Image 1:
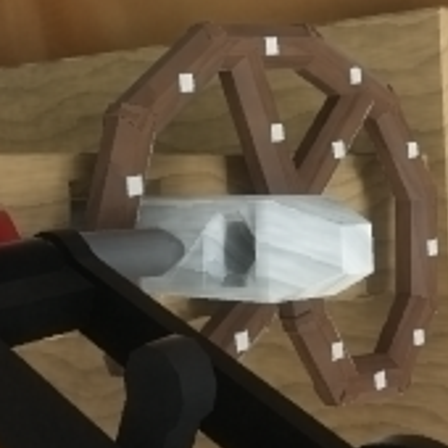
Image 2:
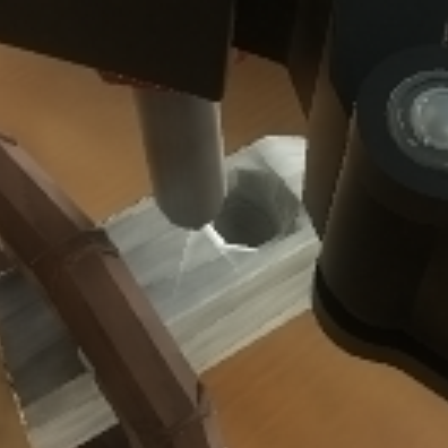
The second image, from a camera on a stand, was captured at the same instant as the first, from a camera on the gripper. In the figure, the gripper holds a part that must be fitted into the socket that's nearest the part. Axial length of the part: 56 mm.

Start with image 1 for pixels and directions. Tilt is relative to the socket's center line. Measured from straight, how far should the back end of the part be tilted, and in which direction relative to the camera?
4°, toward the camera
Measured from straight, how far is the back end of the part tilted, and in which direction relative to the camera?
4°, away from the camera
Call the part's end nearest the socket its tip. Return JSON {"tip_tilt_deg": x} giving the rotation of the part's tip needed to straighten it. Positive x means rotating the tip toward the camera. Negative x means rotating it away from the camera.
{"tip_tilt_deg": -4}
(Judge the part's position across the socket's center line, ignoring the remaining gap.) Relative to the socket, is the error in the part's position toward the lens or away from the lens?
Away from the lens
